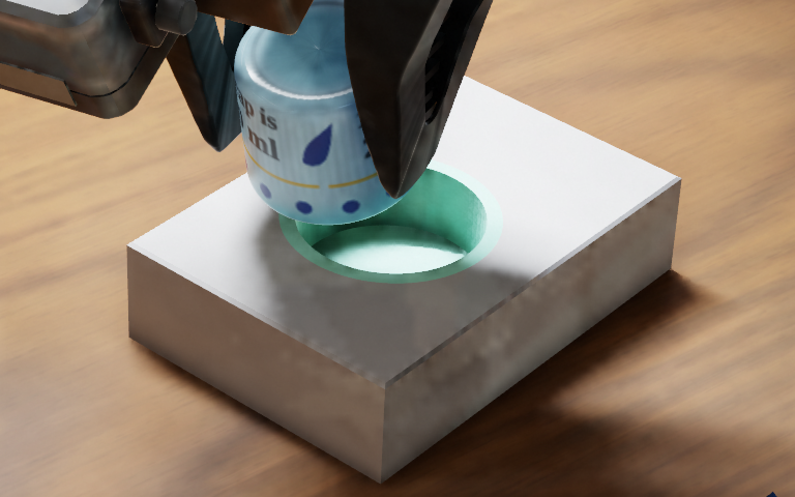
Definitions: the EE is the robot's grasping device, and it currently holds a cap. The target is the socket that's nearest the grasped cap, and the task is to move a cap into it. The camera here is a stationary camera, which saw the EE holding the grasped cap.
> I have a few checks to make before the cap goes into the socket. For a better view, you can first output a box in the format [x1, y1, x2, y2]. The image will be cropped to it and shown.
[160, 0, 650, 490]
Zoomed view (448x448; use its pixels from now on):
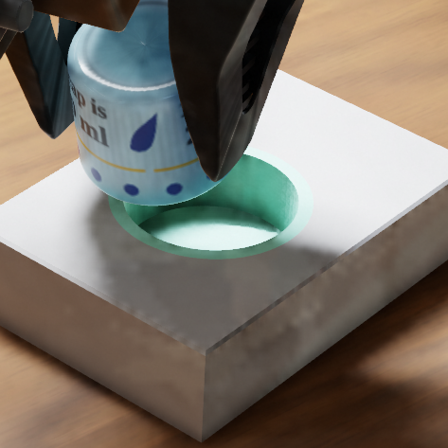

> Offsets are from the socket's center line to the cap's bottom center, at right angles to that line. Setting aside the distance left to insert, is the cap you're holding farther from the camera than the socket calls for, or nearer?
Farther

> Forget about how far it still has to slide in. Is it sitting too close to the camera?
No

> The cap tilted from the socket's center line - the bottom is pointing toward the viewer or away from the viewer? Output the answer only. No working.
Away

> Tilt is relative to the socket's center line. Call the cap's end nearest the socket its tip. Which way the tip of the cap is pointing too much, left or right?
It points too much to the right.

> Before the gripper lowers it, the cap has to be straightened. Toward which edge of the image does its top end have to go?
Right

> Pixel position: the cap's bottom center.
(161, 148)

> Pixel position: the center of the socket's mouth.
(211, 198)

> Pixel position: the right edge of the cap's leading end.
(242, 144)

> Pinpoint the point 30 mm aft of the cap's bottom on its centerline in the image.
(145, 45)

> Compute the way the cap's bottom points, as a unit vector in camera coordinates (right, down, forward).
[0.09, 0.66, 0.74]

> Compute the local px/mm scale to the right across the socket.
4.7

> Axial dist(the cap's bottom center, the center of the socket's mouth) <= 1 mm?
No

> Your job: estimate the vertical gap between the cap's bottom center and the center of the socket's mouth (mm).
11.2 mm

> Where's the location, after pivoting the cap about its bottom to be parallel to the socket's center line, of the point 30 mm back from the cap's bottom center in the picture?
(164, 24)

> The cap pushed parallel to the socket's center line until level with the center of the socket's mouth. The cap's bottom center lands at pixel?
(159, 192)

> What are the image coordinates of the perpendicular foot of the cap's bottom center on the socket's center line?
(213, 154)
